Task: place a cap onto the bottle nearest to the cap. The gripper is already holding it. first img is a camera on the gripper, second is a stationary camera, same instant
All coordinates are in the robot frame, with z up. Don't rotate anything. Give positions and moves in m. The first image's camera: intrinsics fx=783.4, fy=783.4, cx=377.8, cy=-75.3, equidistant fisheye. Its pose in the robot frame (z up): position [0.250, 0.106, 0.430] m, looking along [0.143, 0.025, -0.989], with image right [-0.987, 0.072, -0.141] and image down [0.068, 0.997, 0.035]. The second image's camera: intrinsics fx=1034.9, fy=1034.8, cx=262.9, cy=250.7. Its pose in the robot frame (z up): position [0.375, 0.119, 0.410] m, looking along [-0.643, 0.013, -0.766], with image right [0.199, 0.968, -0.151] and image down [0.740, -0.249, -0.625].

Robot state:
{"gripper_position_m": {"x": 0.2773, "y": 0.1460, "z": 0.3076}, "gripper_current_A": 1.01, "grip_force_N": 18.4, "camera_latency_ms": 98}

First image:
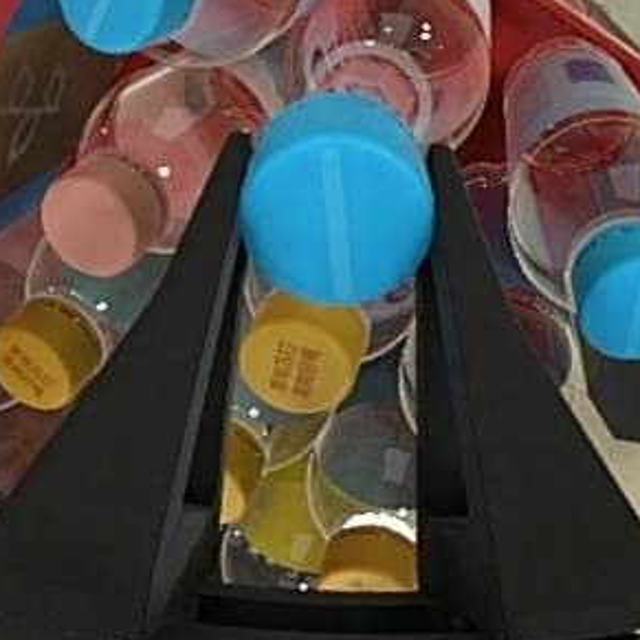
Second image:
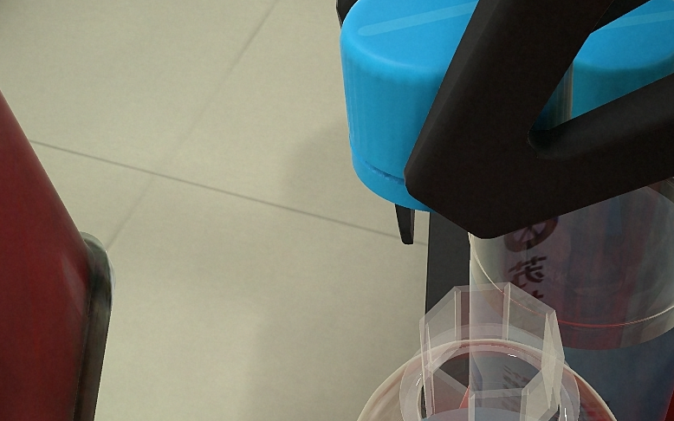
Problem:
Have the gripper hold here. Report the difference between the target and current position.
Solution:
{"x": 0.0000, "y": 0.0000, "z": 0.0000}
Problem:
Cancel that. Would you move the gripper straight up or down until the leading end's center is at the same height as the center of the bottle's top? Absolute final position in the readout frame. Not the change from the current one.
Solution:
{"x": 0.2773, "y": 0.1460, "z": 0.2654}
